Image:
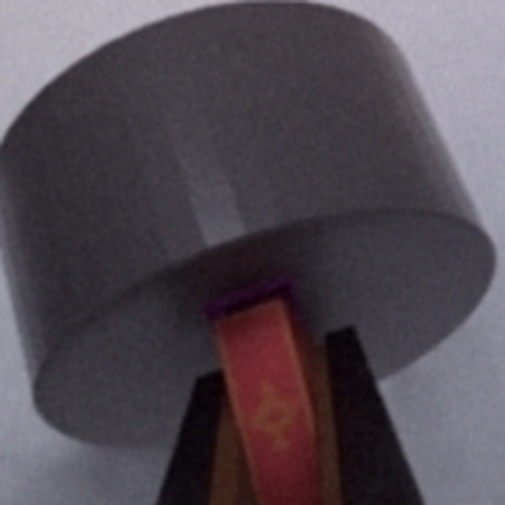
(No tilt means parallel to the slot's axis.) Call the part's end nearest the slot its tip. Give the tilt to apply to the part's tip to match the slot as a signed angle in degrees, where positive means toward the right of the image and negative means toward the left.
-3.9°

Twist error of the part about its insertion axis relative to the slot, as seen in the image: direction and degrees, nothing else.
counterclockwise 8.0°

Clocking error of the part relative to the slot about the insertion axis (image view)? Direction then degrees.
CCW 8.0 deg

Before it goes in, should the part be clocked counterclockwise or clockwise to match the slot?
clockwise

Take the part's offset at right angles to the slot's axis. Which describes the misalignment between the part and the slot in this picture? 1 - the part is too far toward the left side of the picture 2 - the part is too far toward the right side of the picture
2

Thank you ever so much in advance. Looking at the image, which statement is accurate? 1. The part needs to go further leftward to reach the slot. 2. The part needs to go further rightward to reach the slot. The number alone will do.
1

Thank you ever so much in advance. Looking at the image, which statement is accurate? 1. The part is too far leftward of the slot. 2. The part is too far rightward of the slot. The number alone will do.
2

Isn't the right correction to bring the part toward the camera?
No

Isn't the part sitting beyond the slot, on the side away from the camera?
No

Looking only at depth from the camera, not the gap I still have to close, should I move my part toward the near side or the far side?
Toward the far side.
